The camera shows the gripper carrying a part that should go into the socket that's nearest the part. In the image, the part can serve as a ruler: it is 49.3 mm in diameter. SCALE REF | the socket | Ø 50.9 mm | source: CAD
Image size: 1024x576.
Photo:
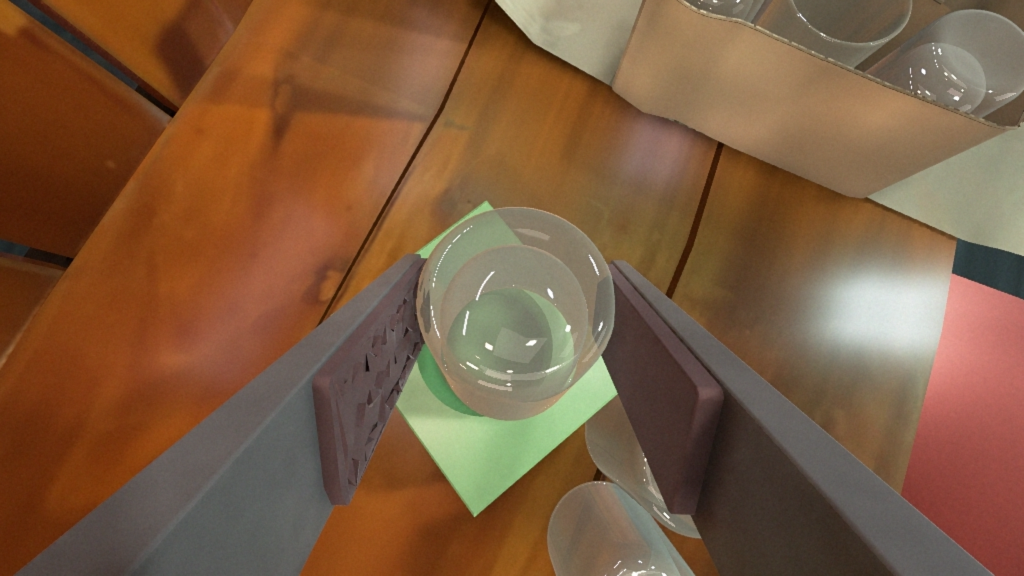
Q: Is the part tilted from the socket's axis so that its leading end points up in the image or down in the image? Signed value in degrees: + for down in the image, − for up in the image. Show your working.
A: Leading end at [509, 348]
50 mm back along its center line: [514, 310]
If it were straight, that would be at [509, 341]
The difference has a component of 31.4 px up in the image
At about 4.2 px/mm, that's 31.4 / 4.2 = 7.5 mm
Its rear end leans asin(7.5 / 50) = 9° that way, so its leading end points down in the image
Answer: 9
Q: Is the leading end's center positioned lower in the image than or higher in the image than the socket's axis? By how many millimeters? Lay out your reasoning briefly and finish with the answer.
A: Leading end at [509, 348], socket at [484, 345]
Gap along the axis ≈ 3.6 mm
Pushed straight in, it lands at [509, 349]
Its miss has a component of 4.0 px down in the image
Scale that way ≈ 2.72 px/mm
Offset = 4.0 / 2.72 = 1.5 mm
Answer: Lower, 1.5 mm
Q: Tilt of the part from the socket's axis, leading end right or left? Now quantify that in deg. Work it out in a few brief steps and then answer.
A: Leading end at [509, 348]
50 mm back along its center line: [514, 310]
If it were straight, that would be at [509, 341]
The difference has a component of 5.0 px right
At about 4.19 px/mm, that's 5.0 / 4.19 = 1.2 mm
Its rear end leans asin(1.2 / 50) = 1° that way, so its leading end points left
Answer: Left, 1°
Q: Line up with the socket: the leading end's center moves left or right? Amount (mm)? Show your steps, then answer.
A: Leading end at [509, 348], socket at [484, 345]
Gap along the axis ≈ 3.6 mm
Pushed straight in, it lands at [509, 349]
Its miss has a component of 25.6 px right
Scale that way ≈ 2.69 px/mm
Offset = 25.6 / 2.69 = 9.5 mm
Answer: Left, 9.5 mm
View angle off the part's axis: 11°
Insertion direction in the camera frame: [0.00, 0.19, 0.98]
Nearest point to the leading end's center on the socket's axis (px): [483, 344]
